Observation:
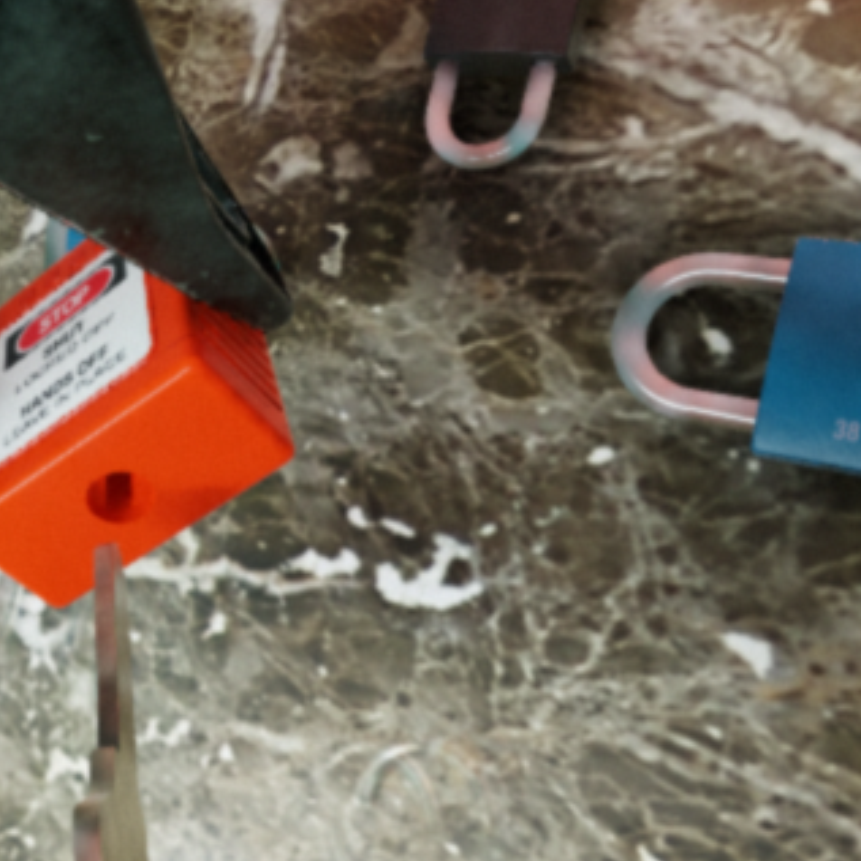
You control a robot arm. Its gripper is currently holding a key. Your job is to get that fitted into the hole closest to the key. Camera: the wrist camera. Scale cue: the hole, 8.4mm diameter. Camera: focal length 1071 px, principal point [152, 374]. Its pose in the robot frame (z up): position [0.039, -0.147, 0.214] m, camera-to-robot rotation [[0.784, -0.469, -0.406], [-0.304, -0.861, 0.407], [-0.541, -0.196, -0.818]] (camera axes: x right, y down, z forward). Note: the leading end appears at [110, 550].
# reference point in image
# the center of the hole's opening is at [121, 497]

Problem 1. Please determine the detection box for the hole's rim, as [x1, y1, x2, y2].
[85, 471, 155, 523]

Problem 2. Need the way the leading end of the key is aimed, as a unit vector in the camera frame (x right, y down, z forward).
[-0.06, -0.59, 0.81]

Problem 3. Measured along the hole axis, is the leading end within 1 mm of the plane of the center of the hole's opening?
No

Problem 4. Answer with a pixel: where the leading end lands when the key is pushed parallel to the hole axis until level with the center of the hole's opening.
[107, 498]

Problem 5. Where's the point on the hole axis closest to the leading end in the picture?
[124, 550]

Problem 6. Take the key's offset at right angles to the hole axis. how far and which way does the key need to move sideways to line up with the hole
1.6 mm right

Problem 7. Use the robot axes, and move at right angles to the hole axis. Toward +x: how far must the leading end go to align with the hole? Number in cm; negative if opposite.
0.12

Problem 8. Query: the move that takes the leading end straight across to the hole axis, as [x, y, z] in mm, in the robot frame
[1.2, -0.4, -1.0]

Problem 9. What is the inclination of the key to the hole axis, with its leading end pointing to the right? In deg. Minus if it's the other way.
0

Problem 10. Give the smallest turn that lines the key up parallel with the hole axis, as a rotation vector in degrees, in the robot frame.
[0, 0, 0]

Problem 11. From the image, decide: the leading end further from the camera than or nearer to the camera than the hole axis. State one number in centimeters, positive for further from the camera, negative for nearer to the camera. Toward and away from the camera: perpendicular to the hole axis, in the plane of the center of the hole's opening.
-0.01
